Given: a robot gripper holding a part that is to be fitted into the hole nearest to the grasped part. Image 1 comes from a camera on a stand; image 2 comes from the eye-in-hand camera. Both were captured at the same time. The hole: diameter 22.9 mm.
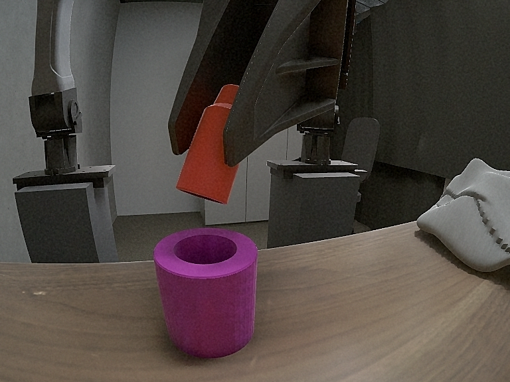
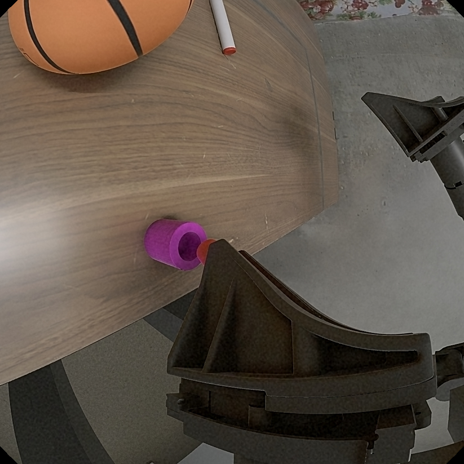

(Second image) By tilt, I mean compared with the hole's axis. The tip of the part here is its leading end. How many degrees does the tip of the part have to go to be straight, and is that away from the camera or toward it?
12°, toward the camera

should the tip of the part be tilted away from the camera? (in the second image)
no

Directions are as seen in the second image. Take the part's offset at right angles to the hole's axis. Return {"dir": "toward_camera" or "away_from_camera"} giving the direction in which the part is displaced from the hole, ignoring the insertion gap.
{"dir": "away_from_camera"}

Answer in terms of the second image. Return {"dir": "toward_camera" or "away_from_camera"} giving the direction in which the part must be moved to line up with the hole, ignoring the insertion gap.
{"dir": "toward_camera"}

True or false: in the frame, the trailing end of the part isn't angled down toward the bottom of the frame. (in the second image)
False

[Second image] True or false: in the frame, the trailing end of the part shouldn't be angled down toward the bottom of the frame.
True
